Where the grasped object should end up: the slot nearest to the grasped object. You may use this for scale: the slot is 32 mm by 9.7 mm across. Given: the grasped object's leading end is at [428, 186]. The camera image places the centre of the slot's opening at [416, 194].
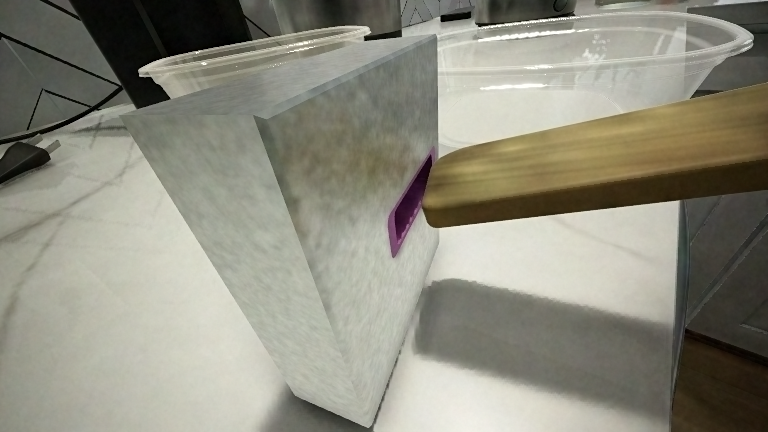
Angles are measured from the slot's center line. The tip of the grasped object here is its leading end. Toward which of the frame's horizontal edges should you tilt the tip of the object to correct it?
Toward the top edge
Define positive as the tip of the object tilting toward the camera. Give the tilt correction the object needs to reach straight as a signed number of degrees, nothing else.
6
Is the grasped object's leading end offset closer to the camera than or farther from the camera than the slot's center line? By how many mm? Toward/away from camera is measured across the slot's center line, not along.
0.5 mm closer
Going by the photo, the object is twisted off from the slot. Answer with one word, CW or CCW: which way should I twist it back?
CW
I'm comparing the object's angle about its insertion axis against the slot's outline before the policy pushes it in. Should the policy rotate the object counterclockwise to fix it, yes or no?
No.
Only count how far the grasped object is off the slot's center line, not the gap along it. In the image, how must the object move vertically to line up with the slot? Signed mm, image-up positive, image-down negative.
-2.4 mm
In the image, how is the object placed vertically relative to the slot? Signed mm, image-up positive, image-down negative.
+2.4 mm
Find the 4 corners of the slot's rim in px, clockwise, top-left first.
[431, 152], [432, 181], [397, 247], [393, 213]
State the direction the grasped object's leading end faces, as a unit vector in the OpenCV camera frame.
[-0.87, 0.10, 0.48]
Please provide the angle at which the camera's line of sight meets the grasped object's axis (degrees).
71
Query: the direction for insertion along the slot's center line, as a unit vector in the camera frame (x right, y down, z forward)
[-0.92, -0.13, 0.37]
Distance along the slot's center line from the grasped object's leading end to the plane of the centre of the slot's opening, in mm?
3.1 mm
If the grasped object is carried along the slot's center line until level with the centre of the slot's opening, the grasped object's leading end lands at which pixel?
[417, 185]
